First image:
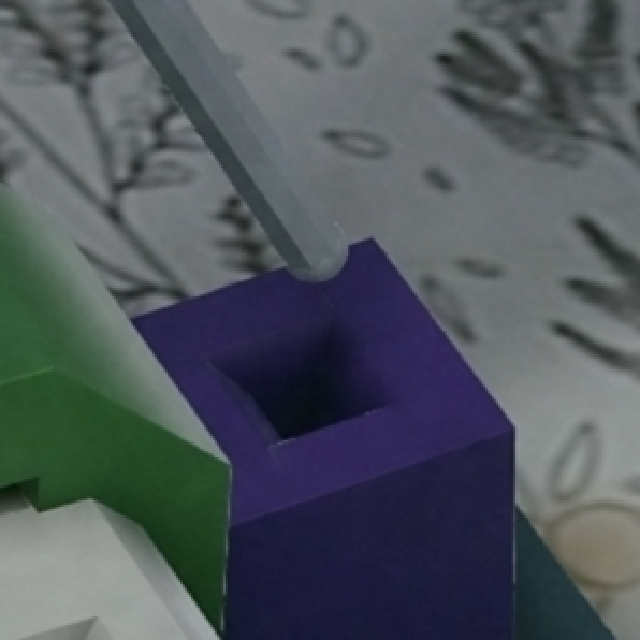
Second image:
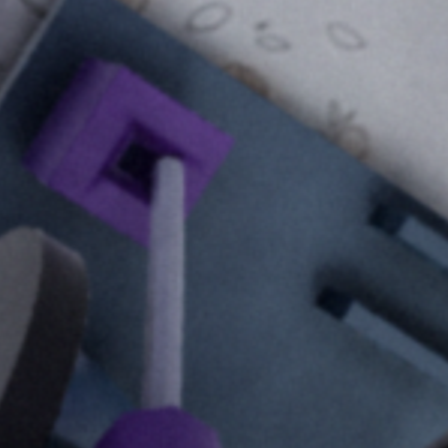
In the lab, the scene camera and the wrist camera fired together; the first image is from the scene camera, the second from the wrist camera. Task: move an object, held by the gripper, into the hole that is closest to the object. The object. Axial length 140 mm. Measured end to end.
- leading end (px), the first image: [326, 267]
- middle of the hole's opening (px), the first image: [301, 378]
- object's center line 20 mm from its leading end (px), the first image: [229, 123]
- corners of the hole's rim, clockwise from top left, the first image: [208, 357], [332, 315], [394, 399], [269, 442]
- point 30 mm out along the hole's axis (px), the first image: [298, 97]
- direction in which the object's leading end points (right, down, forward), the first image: [0.42, 0.53, 0.74]
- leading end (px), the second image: [168, 165]
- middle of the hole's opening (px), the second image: [142, 162]
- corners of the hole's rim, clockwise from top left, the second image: [133, 120], [183, 152], [150, 203], [100, 172]
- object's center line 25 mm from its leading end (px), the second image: [166, 233]
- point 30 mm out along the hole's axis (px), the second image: [182, 183]
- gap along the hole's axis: 12 mm
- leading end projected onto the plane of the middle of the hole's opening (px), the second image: [152, 157]
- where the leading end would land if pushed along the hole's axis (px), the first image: [327, 380]
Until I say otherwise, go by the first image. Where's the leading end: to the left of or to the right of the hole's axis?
right
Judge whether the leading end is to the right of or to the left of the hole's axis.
right
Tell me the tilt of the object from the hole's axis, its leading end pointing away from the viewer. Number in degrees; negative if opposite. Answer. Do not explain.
10
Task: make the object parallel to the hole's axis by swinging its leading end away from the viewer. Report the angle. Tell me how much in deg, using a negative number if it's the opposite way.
-10
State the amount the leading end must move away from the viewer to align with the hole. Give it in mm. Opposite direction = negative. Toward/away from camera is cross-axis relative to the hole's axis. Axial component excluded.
0
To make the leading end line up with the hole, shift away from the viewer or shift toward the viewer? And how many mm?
0 mm
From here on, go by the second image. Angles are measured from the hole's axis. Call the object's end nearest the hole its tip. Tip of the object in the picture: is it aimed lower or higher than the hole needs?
higher
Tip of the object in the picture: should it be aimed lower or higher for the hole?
lower
